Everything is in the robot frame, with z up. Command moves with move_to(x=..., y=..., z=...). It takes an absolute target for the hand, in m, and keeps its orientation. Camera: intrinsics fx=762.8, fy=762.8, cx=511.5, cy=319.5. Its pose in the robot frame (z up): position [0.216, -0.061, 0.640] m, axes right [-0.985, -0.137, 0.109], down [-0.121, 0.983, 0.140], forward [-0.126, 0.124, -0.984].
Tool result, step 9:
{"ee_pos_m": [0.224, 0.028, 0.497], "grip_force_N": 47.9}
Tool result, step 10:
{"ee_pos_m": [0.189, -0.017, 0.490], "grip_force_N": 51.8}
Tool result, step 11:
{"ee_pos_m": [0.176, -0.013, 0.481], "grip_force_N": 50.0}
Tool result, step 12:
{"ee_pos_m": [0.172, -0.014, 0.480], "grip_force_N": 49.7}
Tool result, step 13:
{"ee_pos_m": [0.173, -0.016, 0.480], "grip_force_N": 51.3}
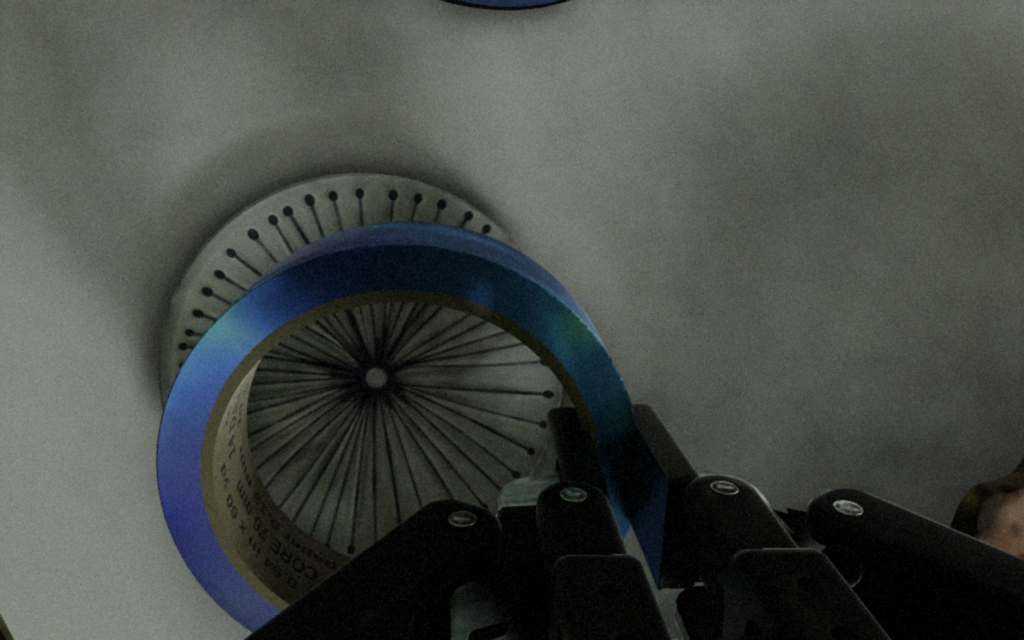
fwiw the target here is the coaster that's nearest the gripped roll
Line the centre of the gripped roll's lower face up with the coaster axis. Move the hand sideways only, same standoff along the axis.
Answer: move_to(x=0.186, y=-0.022, z=0.480)
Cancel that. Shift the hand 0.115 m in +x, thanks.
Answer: move_to(x=0.288, y=-0.016, z=0.480)
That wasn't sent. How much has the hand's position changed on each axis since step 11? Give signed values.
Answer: [-0.003, -0.003, -0.001]
